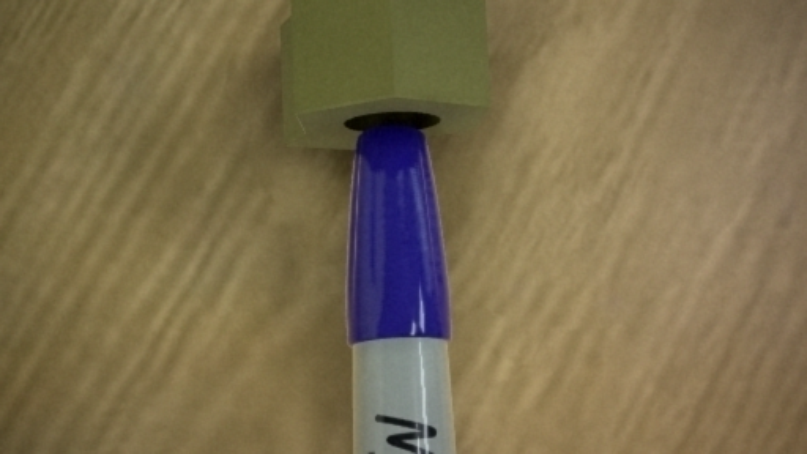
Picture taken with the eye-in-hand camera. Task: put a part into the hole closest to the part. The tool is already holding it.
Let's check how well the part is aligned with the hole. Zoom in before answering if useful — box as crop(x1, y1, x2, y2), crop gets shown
crop(240, 0, 690, 450)
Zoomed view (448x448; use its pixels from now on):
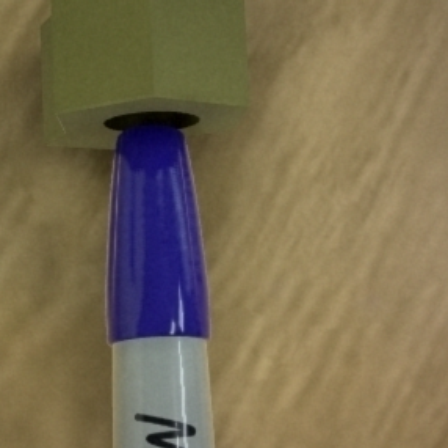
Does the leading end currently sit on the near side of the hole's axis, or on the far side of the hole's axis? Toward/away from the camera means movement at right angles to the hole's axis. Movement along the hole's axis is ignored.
Far side
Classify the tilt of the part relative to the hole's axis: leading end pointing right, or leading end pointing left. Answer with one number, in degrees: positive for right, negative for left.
0
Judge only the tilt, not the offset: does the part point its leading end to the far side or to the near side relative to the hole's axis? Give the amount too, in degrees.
Far side, 12°
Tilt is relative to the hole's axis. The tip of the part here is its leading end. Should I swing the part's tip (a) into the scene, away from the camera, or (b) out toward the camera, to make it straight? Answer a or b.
b
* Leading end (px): (150, 139)
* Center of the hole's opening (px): (151, 122)
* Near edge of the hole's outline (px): (151, 111)
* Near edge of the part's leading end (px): (150, 124)
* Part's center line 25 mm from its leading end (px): (155, 249)
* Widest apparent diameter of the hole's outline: 97 px
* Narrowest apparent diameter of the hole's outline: 21 px
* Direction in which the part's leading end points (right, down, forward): [-0.04, -0.96, 0.28]
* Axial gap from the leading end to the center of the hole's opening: 2.8 mm
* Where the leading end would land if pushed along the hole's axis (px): (150, 126)
